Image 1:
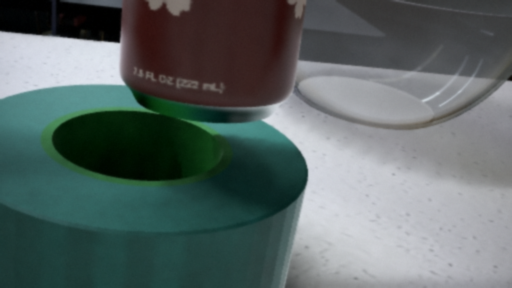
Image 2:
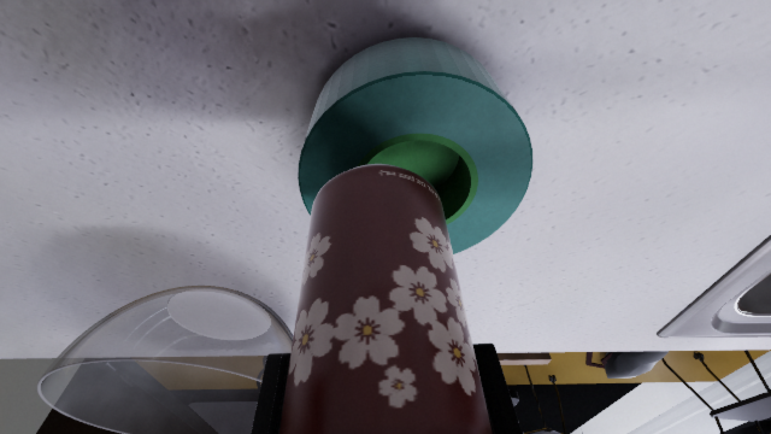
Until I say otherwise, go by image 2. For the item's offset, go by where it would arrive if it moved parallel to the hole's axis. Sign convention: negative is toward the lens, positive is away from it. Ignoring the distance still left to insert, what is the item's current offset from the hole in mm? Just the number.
-9
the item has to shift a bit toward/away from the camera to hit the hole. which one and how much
away, 9 mm
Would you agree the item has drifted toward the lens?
Yes
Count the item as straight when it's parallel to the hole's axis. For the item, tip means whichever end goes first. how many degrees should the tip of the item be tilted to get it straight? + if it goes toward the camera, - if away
-6°
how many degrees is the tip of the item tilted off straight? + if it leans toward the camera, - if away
+6°
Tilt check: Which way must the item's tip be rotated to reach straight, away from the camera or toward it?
The tip must be rotated 6° away from the camera.
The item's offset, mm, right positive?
-19 mm
